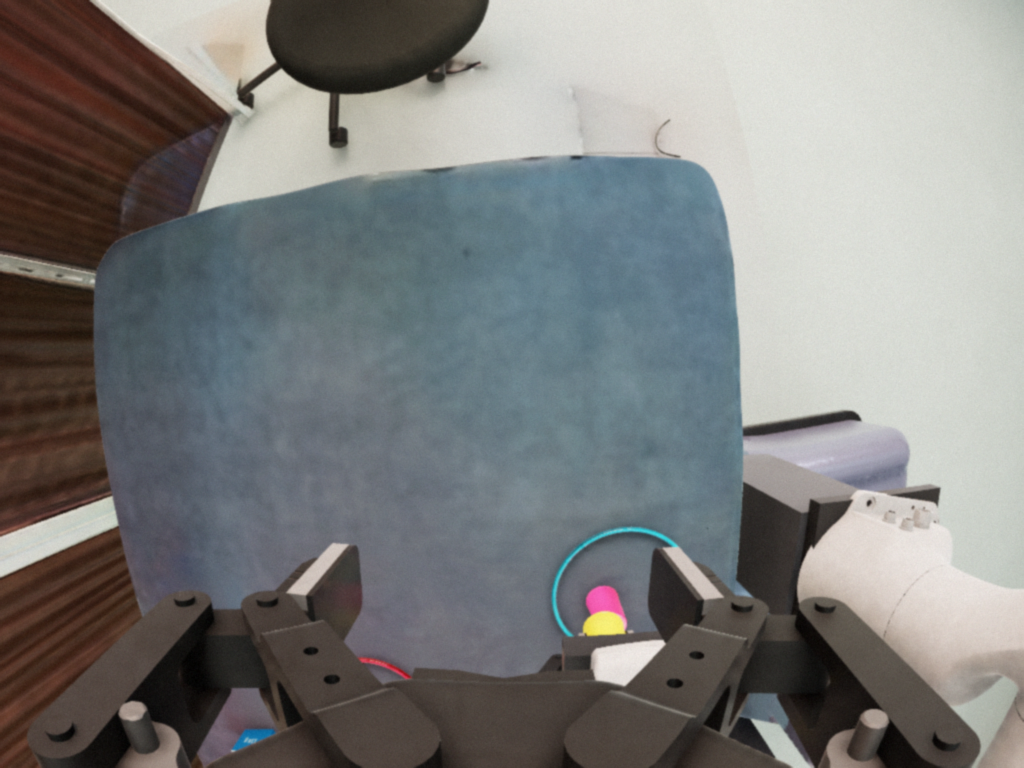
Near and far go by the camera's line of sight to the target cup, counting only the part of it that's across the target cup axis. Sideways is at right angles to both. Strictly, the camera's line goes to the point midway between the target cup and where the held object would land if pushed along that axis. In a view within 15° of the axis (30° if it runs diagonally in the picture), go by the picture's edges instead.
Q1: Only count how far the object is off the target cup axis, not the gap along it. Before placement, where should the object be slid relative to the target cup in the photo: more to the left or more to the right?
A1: It should be slid more to the right.
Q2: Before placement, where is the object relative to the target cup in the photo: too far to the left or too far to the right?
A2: It's too far to the left.
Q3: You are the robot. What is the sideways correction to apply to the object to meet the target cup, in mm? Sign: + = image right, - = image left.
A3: +8.4 mm
